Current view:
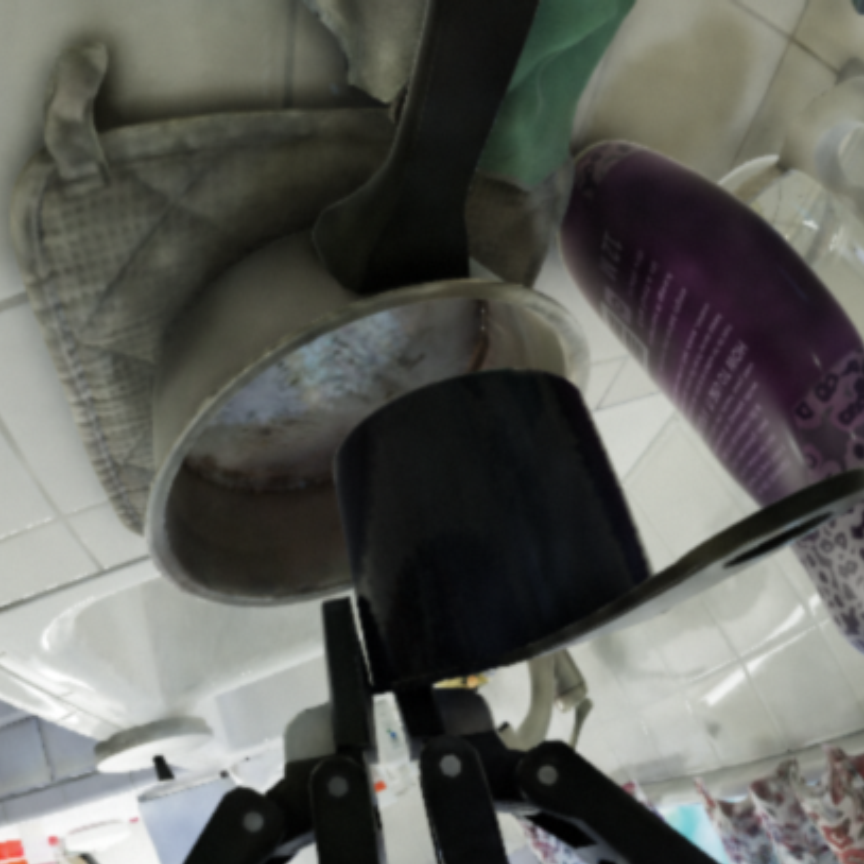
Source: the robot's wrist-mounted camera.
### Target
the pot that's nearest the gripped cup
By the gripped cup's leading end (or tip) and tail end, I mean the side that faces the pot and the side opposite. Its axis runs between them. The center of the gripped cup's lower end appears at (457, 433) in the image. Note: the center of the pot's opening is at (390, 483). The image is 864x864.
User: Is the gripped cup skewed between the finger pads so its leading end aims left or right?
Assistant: Left
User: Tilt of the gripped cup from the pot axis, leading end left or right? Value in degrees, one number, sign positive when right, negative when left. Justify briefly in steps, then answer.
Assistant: Leading end at (457, 433)
50 mm back along its center line: (510, 613)
If it were straight, that would be at (556, 590)
The difference has a component of 49.3 px left
At about 4.09 px/mm, that's 49.3 / 4.09 = 12.1 mm
Its tail end leans asin(12.1 / 50) = 14° that way, so its leading end points right
So: 14
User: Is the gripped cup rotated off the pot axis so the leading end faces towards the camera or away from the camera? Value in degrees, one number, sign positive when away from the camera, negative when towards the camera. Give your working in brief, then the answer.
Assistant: If it were straight, the gripped cup would be seen about 61° from end-on
It's seen about 67° from end-on
Its tail end leans 67 - 61 = 6° away from the camera, so its leading end points towards the camera
So: -6
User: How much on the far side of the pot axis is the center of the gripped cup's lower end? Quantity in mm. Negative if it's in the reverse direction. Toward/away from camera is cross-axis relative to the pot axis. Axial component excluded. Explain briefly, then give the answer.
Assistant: Leading end at (457, 433), pot at (390, 483)
Gap along the axis ≈ 15.0 mm
Pushed straight in, it lands at (432, 395)
Its miss has a component of 54.3 px towards the camera
Scale that way ≈ 1.62 px/mm
Offset = 54.3 / 1.62 = 33.5 mm
So: -33.5
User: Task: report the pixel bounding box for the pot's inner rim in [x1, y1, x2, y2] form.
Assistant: [163, 294, 578, 598]
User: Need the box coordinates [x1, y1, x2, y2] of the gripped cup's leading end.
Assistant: [334, 362, 576, 484]
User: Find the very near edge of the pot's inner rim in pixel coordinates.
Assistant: (289, 353)
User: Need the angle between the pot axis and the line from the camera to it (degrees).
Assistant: 62
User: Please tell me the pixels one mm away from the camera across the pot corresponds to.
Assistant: 1.4
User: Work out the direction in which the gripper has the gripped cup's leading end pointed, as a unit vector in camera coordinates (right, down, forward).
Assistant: [-0.24, -0.93, 0.29]
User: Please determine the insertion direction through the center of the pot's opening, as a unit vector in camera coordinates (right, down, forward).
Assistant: [-0.44, -0.80, 0.41]
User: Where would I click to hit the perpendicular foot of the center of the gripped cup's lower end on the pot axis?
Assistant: (409, 518)
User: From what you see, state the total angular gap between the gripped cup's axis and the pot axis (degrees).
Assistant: 15
